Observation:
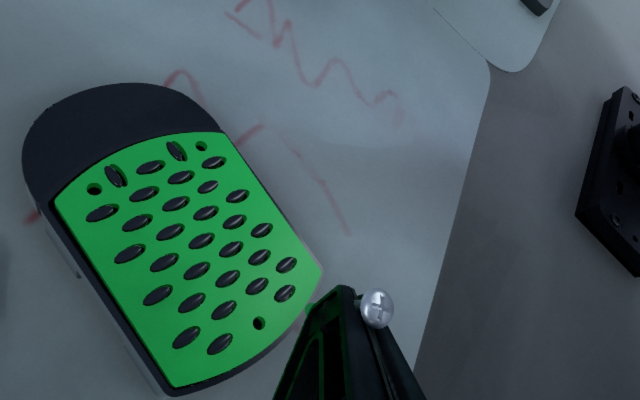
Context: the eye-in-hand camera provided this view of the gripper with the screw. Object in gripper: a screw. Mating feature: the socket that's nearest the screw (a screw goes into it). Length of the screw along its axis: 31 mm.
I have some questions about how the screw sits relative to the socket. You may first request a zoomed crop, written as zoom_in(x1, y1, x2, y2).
zoom_in(200, 230, 370, 400)
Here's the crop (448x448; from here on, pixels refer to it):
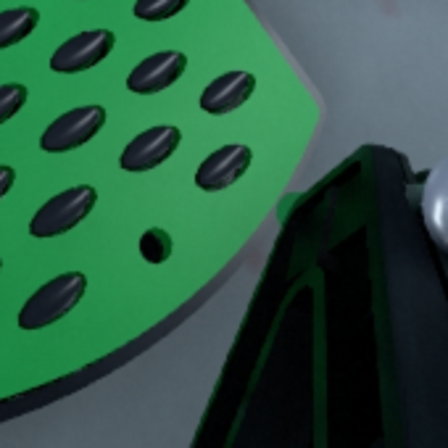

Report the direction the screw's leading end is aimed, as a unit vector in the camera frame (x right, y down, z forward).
[-0.46, 0.24, 0.85]

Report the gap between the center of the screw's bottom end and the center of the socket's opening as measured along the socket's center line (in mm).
32.7 mm

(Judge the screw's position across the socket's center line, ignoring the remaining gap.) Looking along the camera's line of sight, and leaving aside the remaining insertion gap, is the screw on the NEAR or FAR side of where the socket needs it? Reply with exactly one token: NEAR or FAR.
FAR

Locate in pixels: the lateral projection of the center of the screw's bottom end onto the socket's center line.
(268, 189)

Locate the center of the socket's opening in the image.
(155, 245)

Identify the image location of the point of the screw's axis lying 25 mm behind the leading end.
(433, 206)

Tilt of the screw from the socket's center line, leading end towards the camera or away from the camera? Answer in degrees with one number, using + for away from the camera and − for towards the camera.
3.7

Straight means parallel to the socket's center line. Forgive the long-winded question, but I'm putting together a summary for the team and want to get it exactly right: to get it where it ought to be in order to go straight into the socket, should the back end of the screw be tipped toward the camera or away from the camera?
Away

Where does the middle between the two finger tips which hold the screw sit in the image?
(370, 206)

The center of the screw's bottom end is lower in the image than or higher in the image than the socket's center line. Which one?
lower

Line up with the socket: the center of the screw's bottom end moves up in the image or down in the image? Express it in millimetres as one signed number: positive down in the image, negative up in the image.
-3.0

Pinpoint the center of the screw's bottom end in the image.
(293, 211)

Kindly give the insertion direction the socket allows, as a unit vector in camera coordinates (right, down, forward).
[-0.46, 0.41, 0.79]

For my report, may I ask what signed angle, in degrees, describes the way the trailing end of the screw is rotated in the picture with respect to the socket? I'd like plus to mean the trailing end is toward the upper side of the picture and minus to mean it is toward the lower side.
-9.2°

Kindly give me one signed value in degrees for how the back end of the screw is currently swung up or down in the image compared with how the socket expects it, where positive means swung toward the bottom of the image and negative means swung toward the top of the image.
+9.2°

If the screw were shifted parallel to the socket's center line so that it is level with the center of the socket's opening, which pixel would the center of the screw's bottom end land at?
(176, 263)

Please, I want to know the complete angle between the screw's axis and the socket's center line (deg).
9.9°

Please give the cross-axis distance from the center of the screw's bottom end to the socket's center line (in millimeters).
3.4 mm
